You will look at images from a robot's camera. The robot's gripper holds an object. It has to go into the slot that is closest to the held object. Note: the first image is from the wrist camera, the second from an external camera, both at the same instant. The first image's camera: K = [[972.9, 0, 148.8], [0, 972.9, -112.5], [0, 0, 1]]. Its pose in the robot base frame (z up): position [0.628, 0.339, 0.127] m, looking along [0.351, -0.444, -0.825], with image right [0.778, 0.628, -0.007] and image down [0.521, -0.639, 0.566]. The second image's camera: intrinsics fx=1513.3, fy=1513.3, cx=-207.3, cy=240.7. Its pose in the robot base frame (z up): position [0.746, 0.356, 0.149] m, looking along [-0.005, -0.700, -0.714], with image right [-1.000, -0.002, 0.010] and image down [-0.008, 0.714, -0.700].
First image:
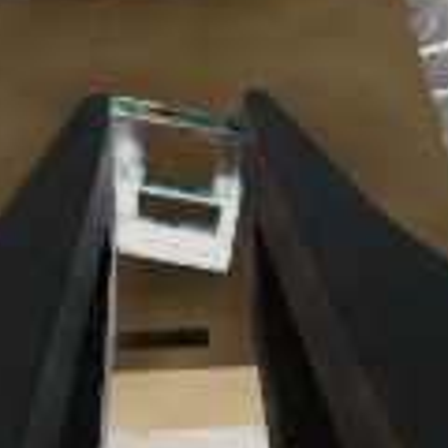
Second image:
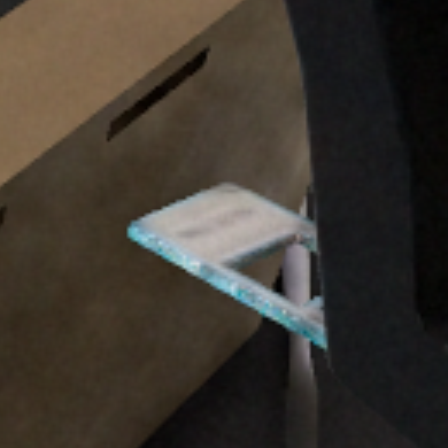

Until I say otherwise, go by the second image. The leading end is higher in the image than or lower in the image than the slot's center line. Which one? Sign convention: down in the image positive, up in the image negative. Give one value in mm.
+8.9
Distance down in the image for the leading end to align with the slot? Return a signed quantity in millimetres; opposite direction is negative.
-8.9
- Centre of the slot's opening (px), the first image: [145, 340]
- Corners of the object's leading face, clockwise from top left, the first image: [118, 242], [227, 264], [226, 273], [116, 251]
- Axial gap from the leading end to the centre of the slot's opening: 6.9 mm
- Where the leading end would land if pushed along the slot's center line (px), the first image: [177, 286]
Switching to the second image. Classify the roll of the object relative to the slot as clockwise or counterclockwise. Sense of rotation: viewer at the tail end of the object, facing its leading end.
Clockwise
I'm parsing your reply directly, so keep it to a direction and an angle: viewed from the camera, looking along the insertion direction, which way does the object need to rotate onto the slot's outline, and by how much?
counterclockwise 10°
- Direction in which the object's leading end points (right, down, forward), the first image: [-0.02, 0.70, 0.71]
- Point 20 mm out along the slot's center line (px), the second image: [336, 188]
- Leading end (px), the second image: [176, 205]
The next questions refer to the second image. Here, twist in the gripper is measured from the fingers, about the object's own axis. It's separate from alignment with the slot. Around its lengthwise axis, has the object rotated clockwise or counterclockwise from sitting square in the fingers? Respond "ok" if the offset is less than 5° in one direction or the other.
Clockwise
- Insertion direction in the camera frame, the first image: [0.13, 0.82, 0.56]
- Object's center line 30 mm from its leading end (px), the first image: [181, 148]
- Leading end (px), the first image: [171, 258]
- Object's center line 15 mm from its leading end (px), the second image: [299, 271]
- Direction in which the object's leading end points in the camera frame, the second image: [-0.60, -0.43, 0.68]
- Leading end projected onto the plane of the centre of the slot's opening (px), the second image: [119, 172]
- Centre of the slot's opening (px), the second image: [159, 92]
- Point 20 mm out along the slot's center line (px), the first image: [125, 253]
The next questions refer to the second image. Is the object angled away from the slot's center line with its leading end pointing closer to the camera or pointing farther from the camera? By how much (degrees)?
Farther, 14°
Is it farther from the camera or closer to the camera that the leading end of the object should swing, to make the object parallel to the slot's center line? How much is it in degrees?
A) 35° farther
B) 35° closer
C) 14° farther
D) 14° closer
D
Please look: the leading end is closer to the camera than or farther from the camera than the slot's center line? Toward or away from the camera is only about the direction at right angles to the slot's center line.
Farther
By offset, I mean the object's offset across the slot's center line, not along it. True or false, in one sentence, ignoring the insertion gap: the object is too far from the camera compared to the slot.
True, it is too far from the camera.
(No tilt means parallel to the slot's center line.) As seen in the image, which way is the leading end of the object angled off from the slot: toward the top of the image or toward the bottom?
bottom
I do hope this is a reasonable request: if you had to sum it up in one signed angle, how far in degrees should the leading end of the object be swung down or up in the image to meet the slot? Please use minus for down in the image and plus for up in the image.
+2°
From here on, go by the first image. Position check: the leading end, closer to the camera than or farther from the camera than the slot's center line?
Farther
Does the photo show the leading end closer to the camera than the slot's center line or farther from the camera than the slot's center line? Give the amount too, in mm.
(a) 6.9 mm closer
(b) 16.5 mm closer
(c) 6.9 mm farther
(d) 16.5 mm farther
c
